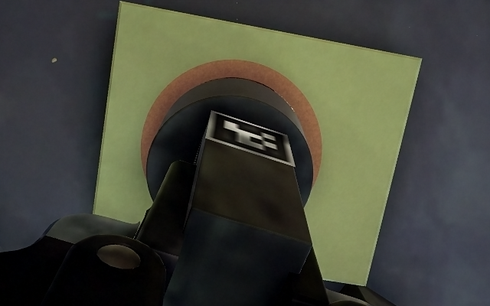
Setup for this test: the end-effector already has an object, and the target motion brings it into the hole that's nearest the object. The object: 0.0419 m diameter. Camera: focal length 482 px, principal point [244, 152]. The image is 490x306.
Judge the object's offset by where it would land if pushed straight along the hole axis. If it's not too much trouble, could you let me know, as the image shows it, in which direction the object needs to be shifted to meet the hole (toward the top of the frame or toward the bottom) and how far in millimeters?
Toward the bottom of the frame, 2.0 mm

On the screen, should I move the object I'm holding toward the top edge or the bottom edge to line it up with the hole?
bottom

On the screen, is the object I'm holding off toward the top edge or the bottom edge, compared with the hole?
top

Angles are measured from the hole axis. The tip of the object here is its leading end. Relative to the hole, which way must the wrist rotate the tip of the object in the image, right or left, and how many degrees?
Left, 2 degrees

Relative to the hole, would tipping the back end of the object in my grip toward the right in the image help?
Yes

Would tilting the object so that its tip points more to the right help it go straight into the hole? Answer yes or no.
no

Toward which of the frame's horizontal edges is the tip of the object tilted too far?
Toward the top edge

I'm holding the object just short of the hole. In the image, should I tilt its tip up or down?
Down
